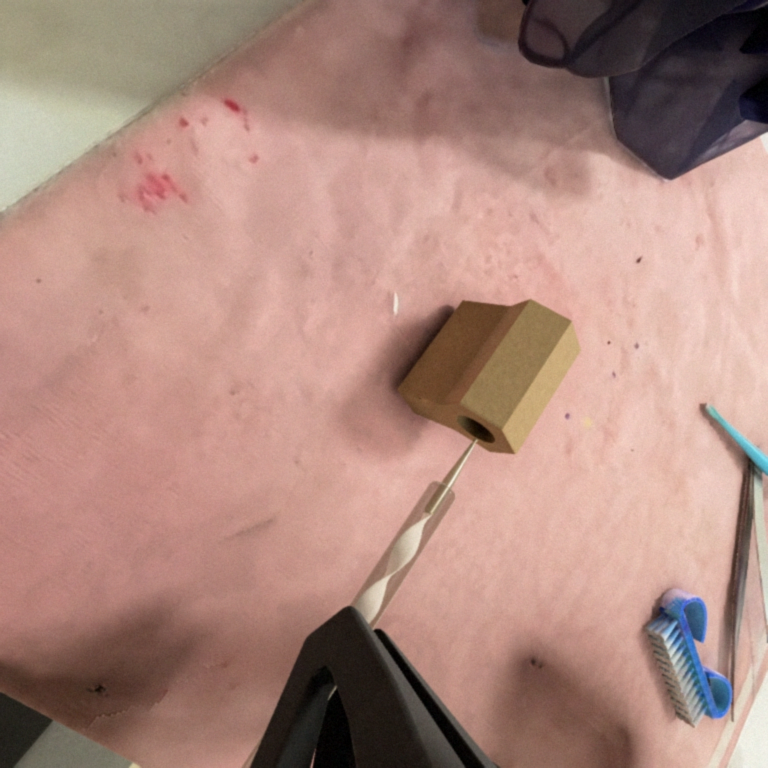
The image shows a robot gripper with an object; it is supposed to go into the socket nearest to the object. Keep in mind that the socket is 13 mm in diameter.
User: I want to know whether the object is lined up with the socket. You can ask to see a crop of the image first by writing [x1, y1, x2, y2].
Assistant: [420, 370, 560, 510]
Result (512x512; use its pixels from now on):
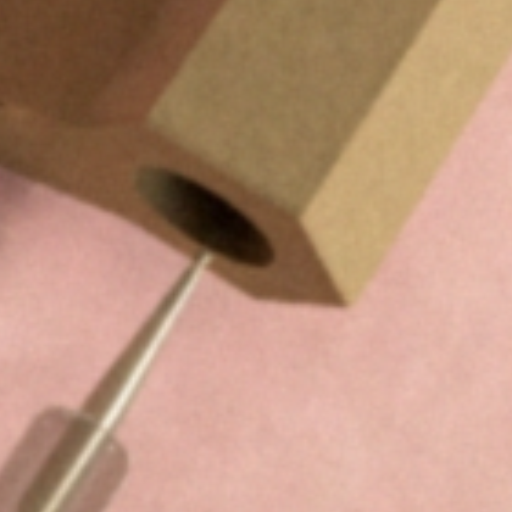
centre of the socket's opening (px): (202, 217)
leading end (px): (207, 250)
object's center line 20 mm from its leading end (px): (64, 469)
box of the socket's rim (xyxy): [133, 166, 275, 266]
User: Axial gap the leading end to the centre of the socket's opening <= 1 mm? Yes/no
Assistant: no
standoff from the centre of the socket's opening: 4.9 mm
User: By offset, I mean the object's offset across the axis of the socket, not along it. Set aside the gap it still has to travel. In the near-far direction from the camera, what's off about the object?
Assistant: It's too near the camera.
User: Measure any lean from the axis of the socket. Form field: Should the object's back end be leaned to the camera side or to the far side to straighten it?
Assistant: The back end should be leaned 4.2° to the far side.
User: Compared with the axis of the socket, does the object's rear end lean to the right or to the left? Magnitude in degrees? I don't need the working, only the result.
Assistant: right, 0.2°
